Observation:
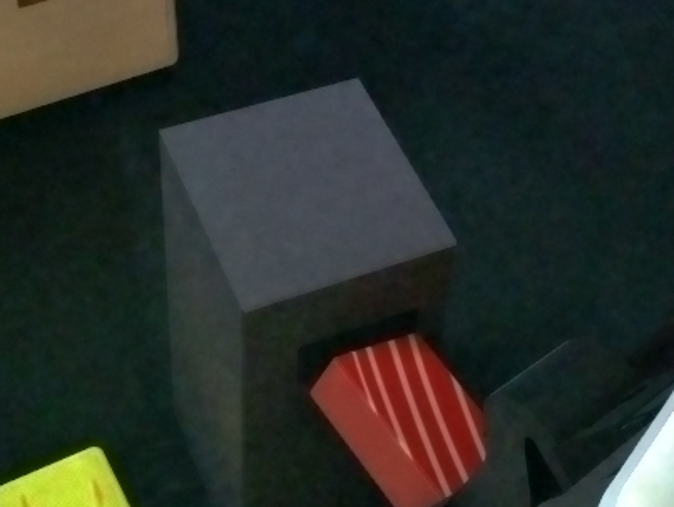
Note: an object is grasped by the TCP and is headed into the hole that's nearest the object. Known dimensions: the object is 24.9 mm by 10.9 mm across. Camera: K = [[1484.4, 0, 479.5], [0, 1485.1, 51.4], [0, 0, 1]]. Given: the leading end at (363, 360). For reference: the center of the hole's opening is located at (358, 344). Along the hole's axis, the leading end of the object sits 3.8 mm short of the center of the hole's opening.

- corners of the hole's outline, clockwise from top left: (298, 347), (419, 307), (414, 342), (296, 382)
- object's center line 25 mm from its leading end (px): (440, 460)
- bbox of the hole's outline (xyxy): [296, 307, 419, 382]
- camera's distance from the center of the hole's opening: 29.8 cm
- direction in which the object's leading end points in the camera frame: [-0.61, -0.66, 0.44]
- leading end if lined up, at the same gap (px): (365, 359)
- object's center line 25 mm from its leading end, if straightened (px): (417, 465)
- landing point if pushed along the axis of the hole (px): (355, 345)
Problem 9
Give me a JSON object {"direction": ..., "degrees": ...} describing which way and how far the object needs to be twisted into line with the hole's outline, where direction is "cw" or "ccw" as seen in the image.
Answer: {"direction": "ccw", "degrees": 27}
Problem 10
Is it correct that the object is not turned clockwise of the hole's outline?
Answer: No
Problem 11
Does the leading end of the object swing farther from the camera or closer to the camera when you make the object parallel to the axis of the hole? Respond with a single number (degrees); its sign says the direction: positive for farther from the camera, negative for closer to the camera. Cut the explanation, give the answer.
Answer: 10
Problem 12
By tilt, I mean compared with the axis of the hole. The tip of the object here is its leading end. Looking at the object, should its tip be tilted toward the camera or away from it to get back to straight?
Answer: away
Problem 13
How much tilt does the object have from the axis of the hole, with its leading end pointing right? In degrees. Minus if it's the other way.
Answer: -10
